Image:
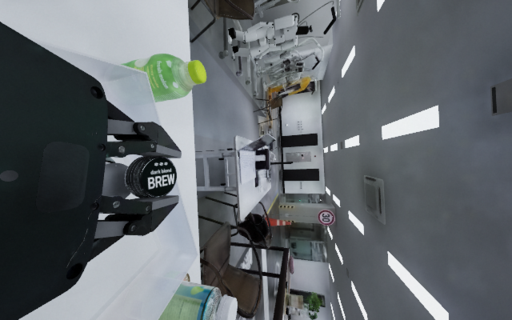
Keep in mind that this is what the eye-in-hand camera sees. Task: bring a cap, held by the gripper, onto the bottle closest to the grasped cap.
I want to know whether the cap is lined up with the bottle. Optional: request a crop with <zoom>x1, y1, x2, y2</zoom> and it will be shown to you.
<zoom>50, 100, 180, 230</zoom>
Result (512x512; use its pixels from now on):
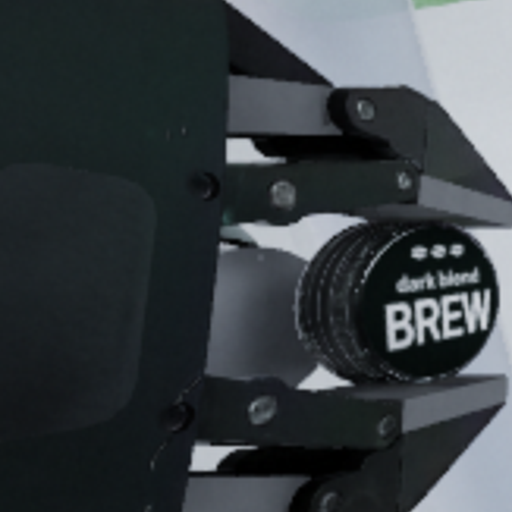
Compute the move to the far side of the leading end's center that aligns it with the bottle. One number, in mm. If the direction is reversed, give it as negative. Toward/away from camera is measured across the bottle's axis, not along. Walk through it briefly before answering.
Leading end at (381, 300), bottle at (259, 323)
Gap along the axis ≈ 14.5 mm
Pushed straight on, it lands at (334, 301)
Its miss has a component of 73.1 px to the far side
Scale that way ≈ 4.68 px/mm
Offset = 73.1 / 4.68 = 15.6 mm
Answer: -15.6
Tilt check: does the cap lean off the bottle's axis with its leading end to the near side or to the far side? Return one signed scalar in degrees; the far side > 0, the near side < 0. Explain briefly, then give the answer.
Leading end at (381, 300)
10 mm back along its center line: (412, 300)
If it were straight, that would be at (415, 300)
The difference has a component of 2.3 px to the near side
At about 3.83 px/mm, that's 2.3 / 3.83 = 0.6 mm
Its rear end leans asin(0.6 / 10) = 3° that way, so its leading end points to the far side
Answer: 3
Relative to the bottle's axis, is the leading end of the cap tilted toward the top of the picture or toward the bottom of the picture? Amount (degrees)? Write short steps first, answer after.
Leading end at (381, 300)
10 mm back along its center line: (412, 300)
If it were straight, that would be at (415, 300)
The difference has a component of 0.6 px toward the bottom of the picture
At about 4.34 px/mm, that's 0.6 / 4.34 = 0.1 mm
Its rear end leans asin(0.1 / 10) = 1° that way, so its leading end points toward the top of the picture
Answer: 1° up
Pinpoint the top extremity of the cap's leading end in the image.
(386, 221)
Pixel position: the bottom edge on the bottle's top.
(252, 404)
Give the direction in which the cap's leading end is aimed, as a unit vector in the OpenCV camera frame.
[-0.95, 0.04, 0.31]
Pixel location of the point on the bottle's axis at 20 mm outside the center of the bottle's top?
(329, 323)
